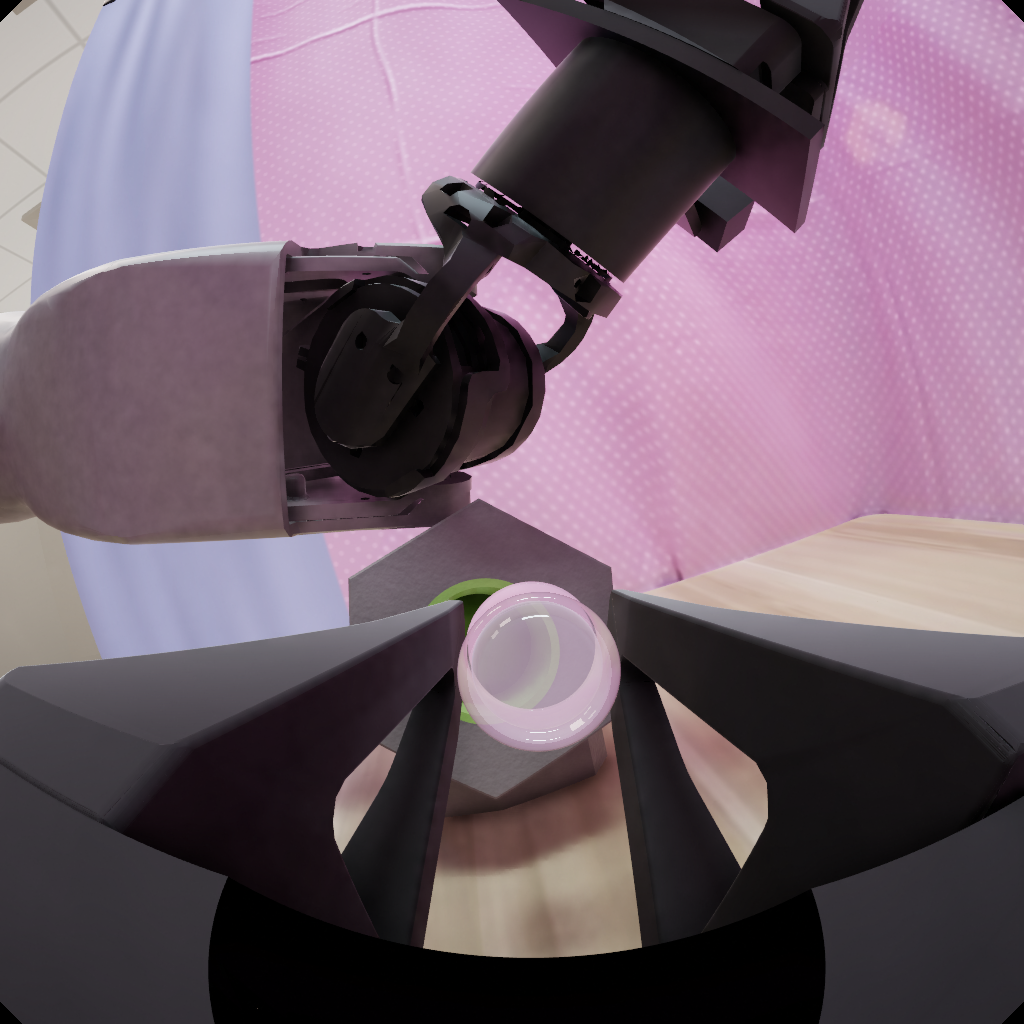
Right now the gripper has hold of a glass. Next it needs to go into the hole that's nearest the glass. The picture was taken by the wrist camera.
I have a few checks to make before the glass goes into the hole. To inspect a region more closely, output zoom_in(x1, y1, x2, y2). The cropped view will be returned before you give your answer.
zoom_in(370, 460, 690, 780)
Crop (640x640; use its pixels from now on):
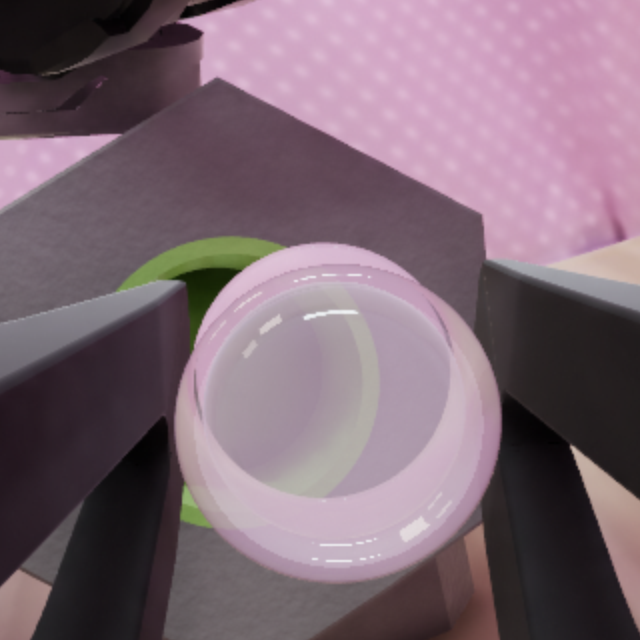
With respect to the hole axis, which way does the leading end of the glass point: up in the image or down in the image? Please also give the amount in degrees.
up, 1°
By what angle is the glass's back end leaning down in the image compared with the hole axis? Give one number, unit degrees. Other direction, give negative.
1
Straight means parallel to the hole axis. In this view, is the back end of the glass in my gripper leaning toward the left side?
Yes
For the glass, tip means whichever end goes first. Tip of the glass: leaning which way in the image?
Right
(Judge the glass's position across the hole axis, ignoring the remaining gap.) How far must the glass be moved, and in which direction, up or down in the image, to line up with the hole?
1.5 mm down
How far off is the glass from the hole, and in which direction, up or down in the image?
1.5 mm up
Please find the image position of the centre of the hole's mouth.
[233, 384]
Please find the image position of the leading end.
[323, 373]
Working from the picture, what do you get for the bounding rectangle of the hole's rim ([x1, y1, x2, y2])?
[101, 254, 362, 511]
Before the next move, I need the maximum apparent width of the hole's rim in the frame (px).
262 px
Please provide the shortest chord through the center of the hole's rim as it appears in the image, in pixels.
257 px
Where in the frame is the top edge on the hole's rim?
[233, 253]
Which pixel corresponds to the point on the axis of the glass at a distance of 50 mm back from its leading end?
[333, 423]
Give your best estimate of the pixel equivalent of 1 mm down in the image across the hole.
7.7
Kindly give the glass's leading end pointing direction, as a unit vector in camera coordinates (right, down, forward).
[0.02, 0.20, 0.98]
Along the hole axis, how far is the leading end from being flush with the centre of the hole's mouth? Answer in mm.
Hard to tell when looking along the axis: roughly 0 to 9 mm. A side view would help.
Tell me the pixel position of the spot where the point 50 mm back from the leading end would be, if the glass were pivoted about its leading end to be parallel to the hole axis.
[428, 406]
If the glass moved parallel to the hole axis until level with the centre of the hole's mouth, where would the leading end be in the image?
[319, 372]
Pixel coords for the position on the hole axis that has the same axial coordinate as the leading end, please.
[235, 386]
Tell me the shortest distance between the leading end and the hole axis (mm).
11.3 mm
